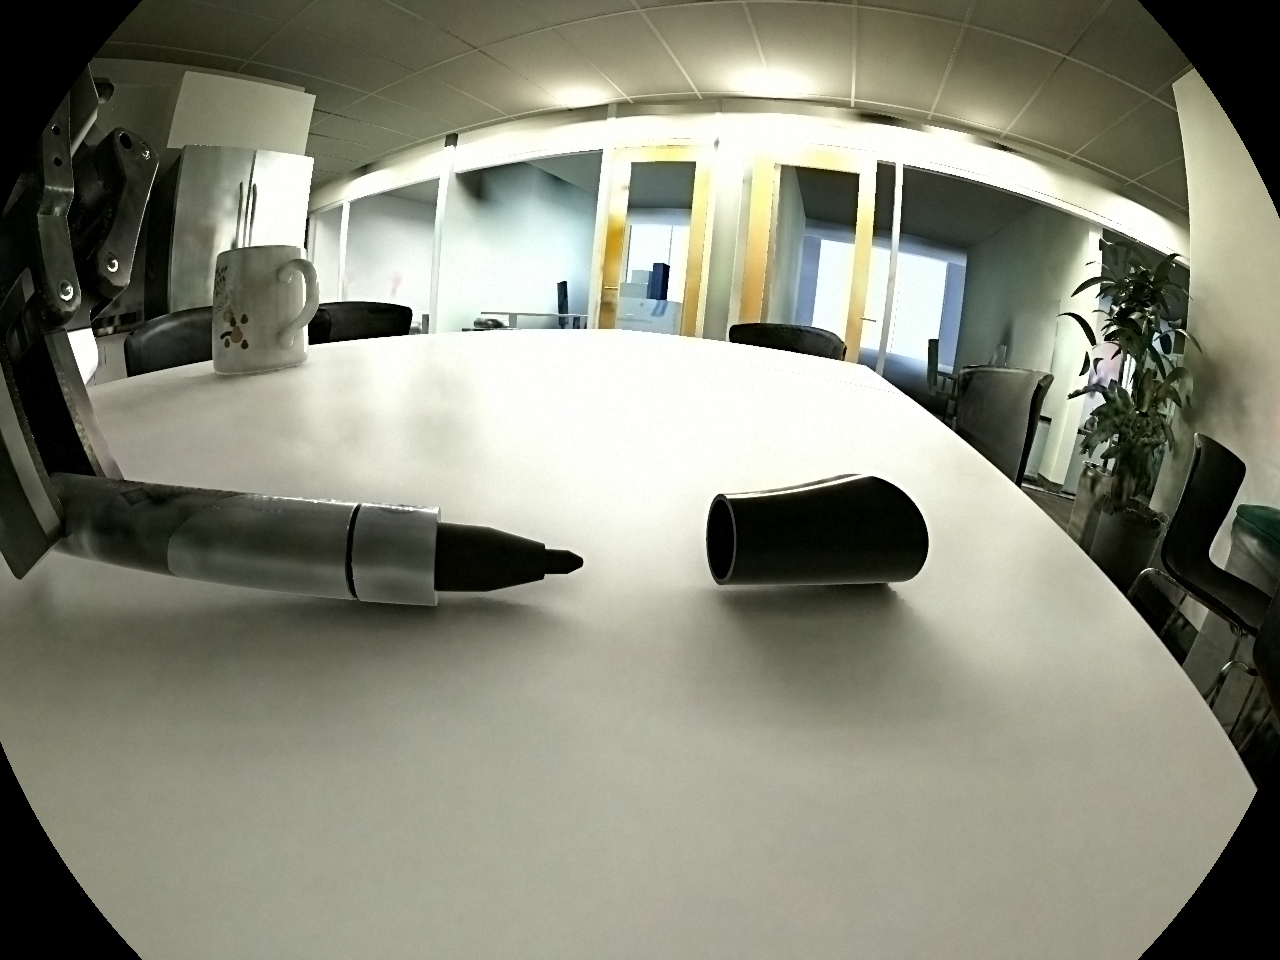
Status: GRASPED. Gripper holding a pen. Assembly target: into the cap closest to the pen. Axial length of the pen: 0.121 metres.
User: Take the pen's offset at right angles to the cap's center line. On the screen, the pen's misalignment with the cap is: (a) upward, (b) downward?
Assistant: (b) downward

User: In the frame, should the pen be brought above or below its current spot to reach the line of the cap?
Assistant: Above

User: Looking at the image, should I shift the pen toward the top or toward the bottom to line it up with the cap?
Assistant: Shift it toward the top of the image.

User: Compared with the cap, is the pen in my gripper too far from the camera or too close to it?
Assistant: It's too far from the camera.

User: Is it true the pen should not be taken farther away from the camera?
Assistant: Yes

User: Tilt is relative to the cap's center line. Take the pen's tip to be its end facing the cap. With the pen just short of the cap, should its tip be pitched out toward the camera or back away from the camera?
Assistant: Out toward the camera
